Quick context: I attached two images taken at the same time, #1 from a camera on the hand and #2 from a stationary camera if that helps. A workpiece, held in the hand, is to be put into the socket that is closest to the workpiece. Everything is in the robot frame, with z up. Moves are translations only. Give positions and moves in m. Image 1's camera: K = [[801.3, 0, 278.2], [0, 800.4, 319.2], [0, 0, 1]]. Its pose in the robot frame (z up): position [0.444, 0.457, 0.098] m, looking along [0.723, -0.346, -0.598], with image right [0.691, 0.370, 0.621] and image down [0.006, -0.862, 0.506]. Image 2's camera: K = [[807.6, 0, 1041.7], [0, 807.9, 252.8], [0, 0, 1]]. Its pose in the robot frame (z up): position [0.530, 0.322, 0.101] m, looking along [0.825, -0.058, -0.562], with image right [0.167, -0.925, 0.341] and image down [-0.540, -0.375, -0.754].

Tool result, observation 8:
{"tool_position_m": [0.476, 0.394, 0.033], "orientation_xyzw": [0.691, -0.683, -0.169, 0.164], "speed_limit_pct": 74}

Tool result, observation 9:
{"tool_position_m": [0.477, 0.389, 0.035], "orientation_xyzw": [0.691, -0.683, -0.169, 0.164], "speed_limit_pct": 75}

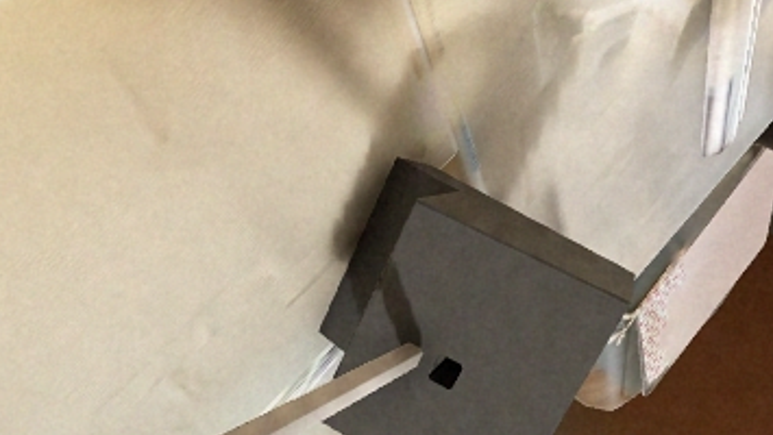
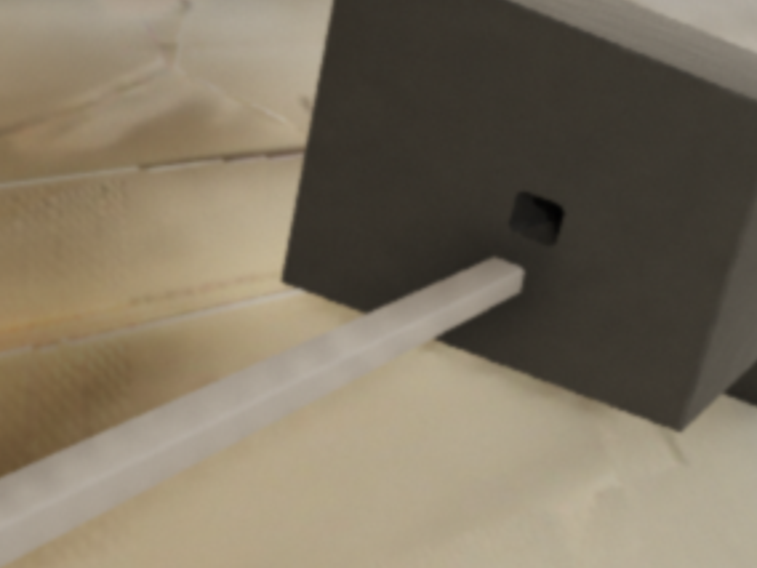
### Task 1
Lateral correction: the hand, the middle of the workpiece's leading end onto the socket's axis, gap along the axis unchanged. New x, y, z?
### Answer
[0.480, 0.388, 0.044]
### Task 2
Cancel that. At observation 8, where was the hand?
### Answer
[0.476, 0.394, 0.033]
